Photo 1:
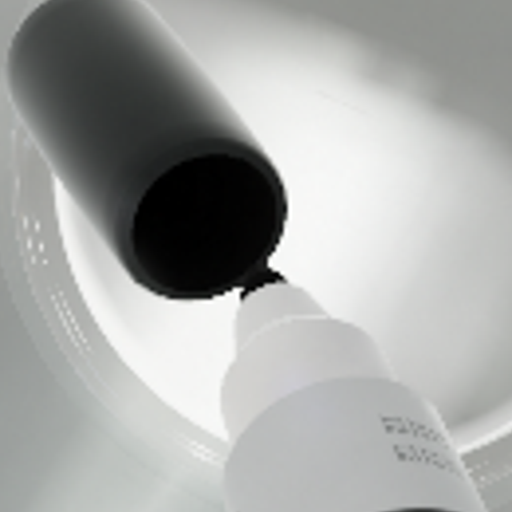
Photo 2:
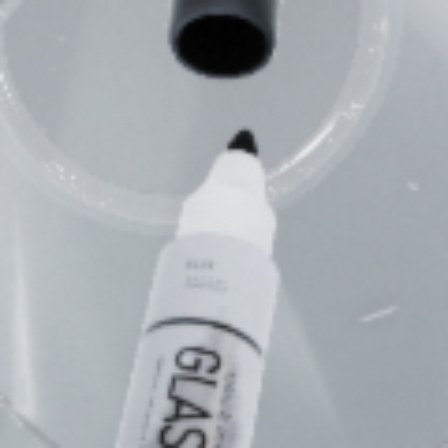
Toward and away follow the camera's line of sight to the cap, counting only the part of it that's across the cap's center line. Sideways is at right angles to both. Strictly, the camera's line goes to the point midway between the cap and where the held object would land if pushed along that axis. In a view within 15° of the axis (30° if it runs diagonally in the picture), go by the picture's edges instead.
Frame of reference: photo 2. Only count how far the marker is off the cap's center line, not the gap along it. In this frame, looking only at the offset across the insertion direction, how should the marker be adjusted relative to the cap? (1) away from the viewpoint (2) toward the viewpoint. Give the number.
1
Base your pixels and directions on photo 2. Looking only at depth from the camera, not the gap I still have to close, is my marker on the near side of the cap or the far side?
It's on the near side.
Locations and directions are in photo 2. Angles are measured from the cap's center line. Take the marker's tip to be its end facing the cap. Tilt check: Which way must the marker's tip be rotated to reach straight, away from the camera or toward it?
The tip must be rotated 6.4° toward the camera.
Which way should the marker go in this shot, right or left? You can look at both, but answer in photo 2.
It should go left.
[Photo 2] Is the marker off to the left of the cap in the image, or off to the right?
It's off to the right.
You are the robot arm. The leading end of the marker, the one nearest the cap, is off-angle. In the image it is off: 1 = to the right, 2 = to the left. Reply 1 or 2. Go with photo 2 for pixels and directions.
1
